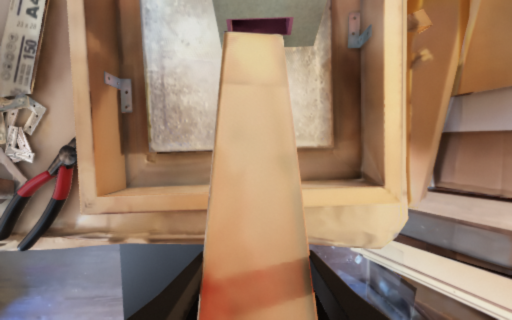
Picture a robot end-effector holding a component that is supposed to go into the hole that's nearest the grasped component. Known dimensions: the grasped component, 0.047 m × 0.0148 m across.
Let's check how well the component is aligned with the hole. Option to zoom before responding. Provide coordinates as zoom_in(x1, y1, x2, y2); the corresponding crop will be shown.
zoom_in(80, 0, 350, 270)
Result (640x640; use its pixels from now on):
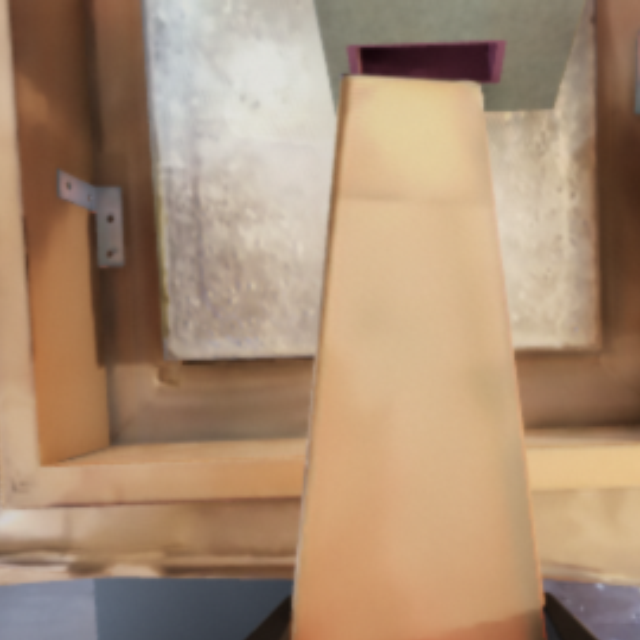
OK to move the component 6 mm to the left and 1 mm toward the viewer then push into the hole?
No. That move goes the wrong way. Tilt the component's tail end 15 degrees away from the viewer, pivoting on its leading end. Roll it 5 degrees anticlockwise, as seen from its tail end. Shift the component 6 mm to the right and 1 mm toward the viewer. Then push it straight in.
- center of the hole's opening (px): x=426, y=65
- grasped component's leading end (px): x=409, y=97
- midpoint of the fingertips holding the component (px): x=419, y=619
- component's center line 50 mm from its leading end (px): x=413, y=191
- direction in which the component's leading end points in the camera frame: [-0.03, -0.84, 0.54]
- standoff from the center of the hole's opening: 12 mm
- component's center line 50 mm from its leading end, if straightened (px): x=415, y=221
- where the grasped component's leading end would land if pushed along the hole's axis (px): x=408, y=69
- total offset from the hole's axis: 6 mm
